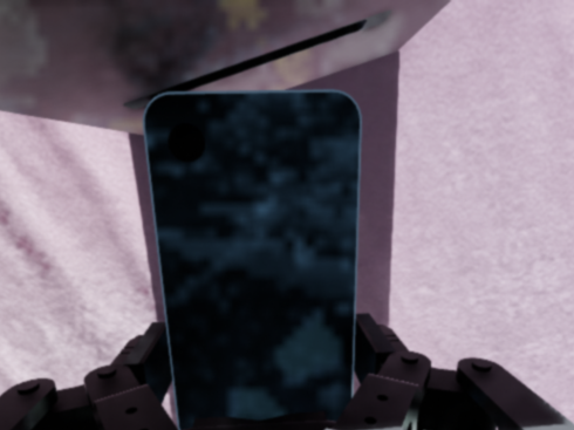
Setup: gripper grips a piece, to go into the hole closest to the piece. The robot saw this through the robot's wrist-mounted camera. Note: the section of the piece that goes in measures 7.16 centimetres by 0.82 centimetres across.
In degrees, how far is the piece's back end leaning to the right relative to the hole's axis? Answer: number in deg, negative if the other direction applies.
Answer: -16
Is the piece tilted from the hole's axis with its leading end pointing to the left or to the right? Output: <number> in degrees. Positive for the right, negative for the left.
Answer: 16
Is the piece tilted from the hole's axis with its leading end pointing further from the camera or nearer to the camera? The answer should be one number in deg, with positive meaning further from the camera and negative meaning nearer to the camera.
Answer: 2
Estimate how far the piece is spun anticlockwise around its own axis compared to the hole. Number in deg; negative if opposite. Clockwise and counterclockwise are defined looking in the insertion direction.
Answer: -3
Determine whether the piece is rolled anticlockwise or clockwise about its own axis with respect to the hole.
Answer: clockwise
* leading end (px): x=251, y=91
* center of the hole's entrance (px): x=254, y=62
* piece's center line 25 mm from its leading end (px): x=255, y=171
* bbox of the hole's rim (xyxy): [143, 18, 368, 101]
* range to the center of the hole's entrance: 14.3 cm
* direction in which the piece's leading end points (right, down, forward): [-0.03, -0.96, -0.28]
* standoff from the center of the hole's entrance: 8 mm
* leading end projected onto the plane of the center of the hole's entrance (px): x=243, y=64
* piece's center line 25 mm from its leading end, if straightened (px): x=275, y=168
